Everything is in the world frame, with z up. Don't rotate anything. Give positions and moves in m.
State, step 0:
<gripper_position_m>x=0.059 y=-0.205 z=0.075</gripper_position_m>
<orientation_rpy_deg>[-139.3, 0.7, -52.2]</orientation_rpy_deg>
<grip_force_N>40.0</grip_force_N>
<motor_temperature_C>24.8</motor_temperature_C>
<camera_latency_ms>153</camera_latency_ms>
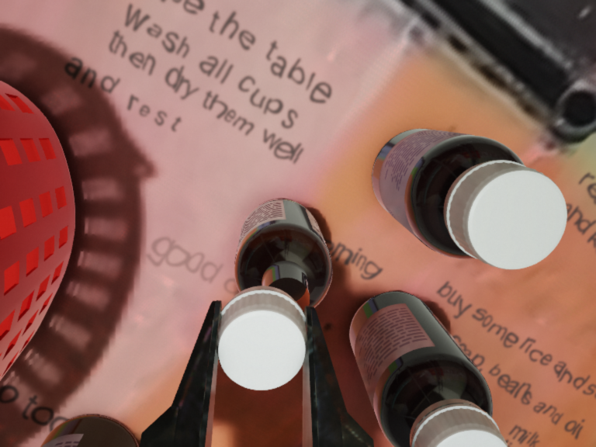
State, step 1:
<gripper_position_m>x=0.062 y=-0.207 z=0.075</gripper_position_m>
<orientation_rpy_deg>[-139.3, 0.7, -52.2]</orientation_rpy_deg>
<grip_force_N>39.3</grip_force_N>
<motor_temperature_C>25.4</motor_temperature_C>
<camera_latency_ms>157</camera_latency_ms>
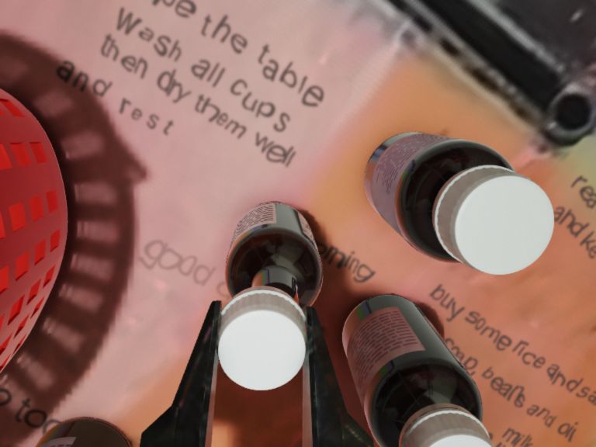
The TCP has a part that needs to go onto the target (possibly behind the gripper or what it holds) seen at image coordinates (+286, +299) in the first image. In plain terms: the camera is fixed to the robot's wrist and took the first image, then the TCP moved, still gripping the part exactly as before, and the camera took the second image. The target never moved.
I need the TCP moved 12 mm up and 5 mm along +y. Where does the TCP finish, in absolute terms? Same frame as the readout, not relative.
x=0.062 y=-0.202 z=0.087

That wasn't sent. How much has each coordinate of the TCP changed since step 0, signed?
x=0.003 y=-0.002 z=0.000
